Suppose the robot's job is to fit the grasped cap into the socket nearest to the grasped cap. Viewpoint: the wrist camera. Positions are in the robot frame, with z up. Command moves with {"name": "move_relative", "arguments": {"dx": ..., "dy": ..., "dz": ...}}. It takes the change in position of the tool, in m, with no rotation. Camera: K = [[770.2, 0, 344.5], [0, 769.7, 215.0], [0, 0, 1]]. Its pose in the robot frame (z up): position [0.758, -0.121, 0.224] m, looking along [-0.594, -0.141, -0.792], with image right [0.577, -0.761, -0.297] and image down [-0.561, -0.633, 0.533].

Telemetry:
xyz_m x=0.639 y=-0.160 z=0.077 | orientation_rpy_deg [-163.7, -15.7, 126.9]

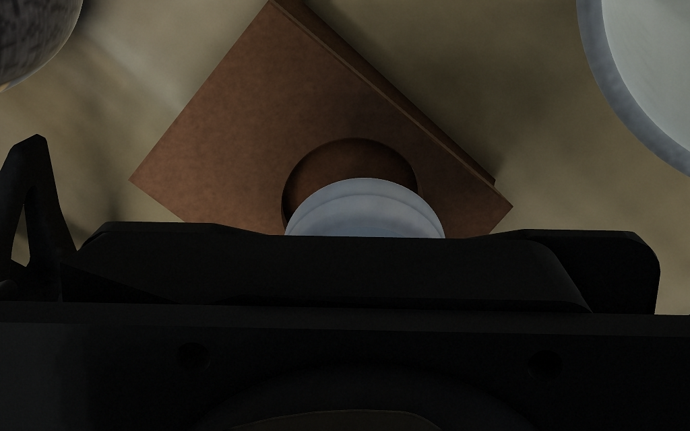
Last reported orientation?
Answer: [-163.7, -15.7, 126.9]
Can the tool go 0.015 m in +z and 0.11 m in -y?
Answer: {"name": "move_relative", "arguments": {"dx": 0.000, "dy": -0.110, "dz": 0.015}}
